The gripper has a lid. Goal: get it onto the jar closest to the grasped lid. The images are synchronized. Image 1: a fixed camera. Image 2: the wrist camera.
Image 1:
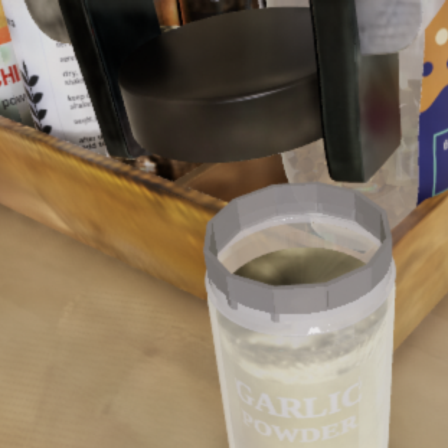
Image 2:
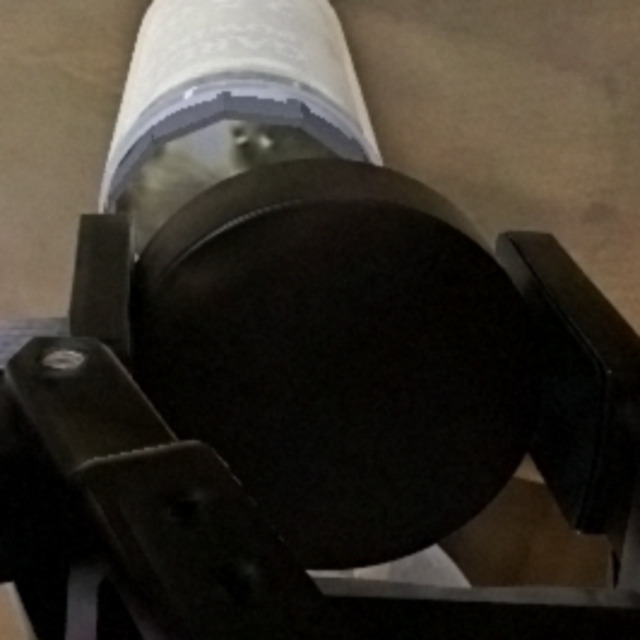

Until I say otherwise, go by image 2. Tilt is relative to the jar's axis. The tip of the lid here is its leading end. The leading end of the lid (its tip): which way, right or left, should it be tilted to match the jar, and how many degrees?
Right, 4.4°
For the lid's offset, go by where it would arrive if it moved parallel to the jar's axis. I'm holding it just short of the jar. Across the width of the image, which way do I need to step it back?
To the left.
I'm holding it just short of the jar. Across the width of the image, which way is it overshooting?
To the right.
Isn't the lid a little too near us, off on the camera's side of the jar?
Yes
